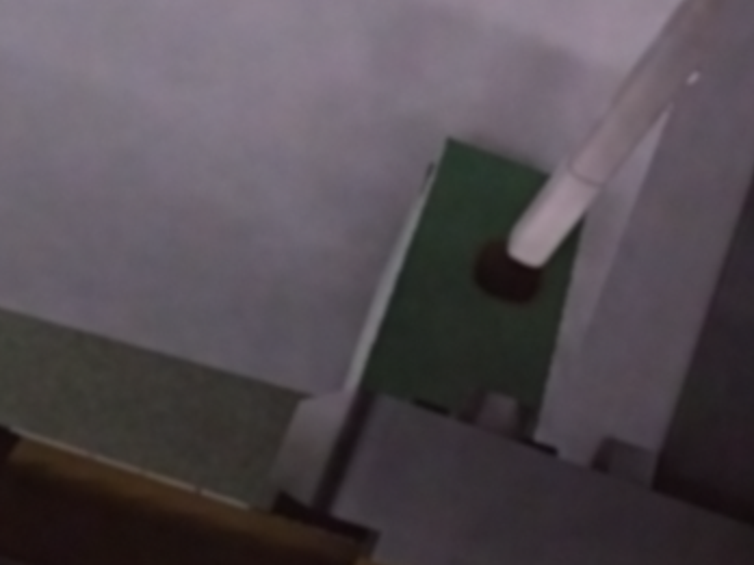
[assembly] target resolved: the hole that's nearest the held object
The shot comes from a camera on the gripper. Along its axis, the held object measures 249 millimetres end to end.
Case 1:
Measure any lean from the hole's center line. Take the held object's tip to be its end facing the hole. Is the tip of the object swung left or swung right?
It's swung left.

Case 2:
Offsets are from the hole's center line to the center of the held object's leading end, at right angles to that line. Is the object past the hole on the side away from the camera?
No

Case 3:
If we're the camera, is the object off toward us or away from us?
toward us

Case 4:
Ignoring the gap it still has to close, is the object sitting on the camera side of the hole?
Yes
